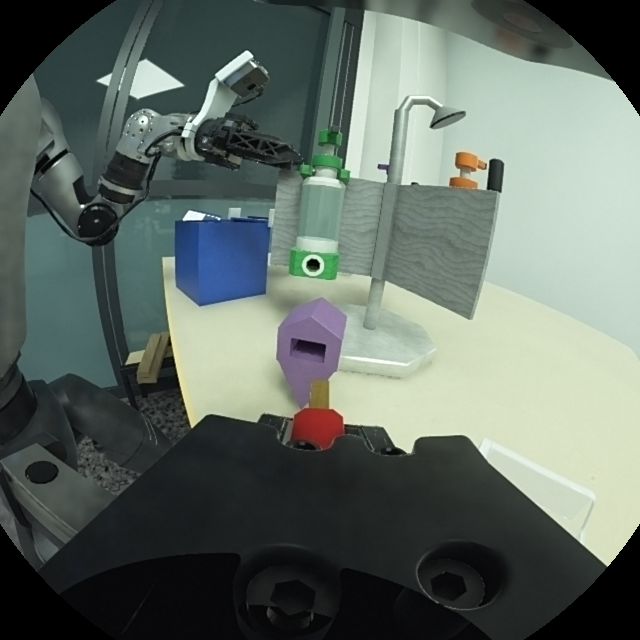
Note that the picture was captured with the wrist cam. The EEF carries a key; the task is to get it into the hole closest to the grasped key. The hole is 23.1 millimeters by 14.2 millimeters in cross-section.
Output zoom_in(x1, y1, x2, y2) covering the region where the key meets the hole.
zoom_in(210, 280, 390, 460)
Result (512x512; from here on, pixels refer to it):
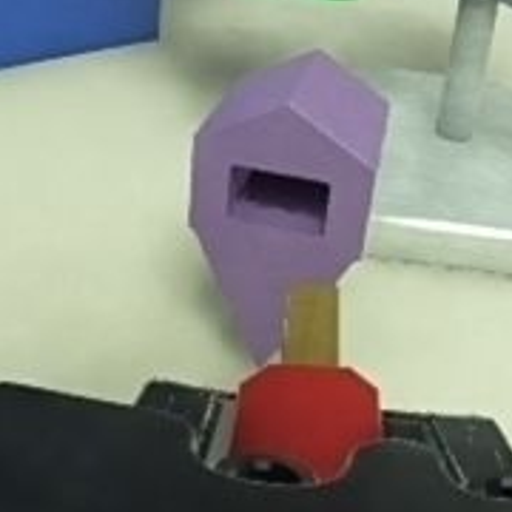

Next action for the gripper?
Tilt the key's rear end 6.7° left and 4.8° to the far side, pivoting on its leading end. Roll it 5.8° clockwise, as seen from its rear end. Shift the key 13.2 mm left and 5.5 mm to the far side. Then push it straight in.

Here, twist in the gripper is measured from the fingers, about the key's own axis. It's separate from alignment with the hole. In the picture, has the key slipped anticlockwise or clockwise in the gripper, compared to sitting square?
anticlockwise

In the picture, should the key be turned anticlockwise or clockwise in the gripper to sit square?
clockwise
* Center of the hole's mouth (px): (277, 201)
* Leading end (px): (314, 286)
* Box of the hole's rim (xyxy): [225, 163, 331, 237]
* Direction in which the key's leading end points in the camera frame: [0.03, -0.32, 0.95]
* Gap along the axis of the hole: 33.5 mm
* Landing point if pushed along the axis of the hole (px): (339, 201)
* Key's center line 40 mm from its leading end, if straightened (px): (267, 442)
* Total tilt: 8.3°
